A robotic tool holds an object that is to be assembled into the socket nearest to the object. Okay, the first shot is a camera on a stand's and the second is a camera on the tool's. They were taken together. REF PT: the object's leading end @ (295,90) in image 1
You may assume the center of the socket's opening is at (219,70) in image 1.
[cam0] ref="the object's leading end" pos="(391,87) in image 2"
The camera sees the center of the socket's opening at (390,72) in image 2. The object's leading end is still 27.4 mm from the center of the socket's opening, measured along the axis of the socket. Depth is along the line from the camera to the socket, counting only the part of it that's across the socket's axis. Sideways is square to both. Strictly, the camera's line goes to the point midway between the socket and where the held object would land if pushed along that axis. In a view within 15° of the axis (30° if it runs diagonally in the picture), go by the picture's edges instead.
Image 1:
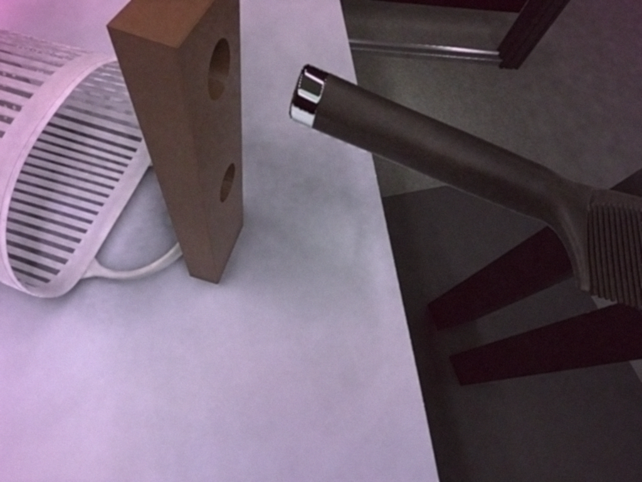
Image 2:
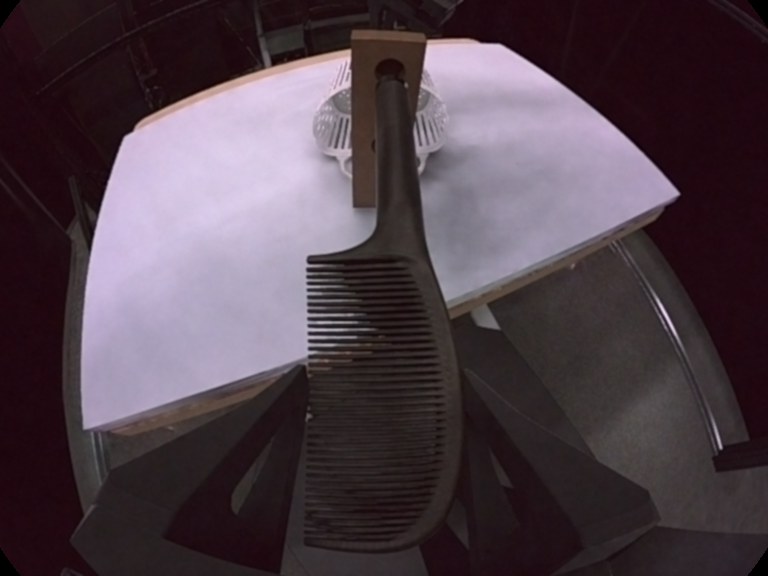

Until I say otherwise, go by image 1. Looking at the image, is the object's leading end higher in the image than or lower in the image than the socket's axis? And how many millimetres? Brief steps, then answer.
Leading end at (295,90), socket at (219,70)
Gap along the axis ≈ 27.4 mm
Pushed straight in, it lands at (218,66)
Its miss has a component of 3.5 px toward the top of the picture
Scale that way ≈ 3.14 px/mm
Offset = 3.5 / 3.14 = 1.1 mm
So: higher, 1.1 mm
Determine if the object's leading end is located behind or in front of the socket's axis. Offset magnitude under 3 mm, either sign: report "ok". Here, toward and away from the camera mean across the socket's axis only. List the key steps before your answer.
Image 1: leading end at (295,90), socket at (219,70)
Image 2: leading end at (391,87), socket at (390,72)
Let g be the gap along the axis, d the offset away from image 1's camera, and s the offset downward in image 1
s ≈ -1.1 mm
In image 1 it looks 25.2 mm out along the axis: 0.95 g + 0.32 d = 25.2
In image 2 it looks -0.4 mm across the axis (right is positive): 0.64 d - 0.76 s = -0.4
Solving: g = 27.2 mm, d = -1.9 mm
So: ok
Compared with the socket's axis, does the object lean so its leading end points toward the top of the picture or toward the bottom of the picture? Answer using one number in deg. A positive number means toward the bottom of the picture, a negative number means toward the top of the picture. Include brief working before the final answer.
Leading end at (295,90)
50 mm back along its center line: (429,142)
If it were straight, that would be at (434,135)
The difference has a component of 8.9 px toward the bottom of the picture
At about 3.05 px/mm, that's 8.9 / 3.05 = 2.9 mm
Its back end leans asin(2.9 / 50) = 3° that way, so its leading end points toward the top of the picture
So: -3
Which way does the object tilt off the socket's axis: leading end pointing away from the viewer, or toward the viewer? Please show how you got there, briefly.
If it were straight, the object would be seen about 82° from end-on
It's seen about 85° from end-on
Its back end leans 85 - 82 = 3° away from the viewer, so its leading end points toward the viewer
So: toward
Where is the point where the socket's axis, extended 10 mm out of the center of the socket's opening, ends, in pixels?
(247,79)
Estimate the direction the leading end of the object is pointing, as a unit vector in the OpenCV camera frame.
[-0.94, -0.33, -0.10]
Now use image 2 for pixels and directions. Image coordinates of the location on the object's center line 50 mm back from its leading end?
(395,140)
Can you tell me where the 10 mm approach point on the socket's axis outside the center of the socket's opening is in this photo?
(390,78)
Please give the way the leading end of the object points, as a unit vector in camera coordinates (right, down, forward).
[-0.03, -0.92, 0.39]
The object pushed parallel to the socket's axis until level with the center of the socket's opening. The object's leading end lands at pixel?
(389,69)
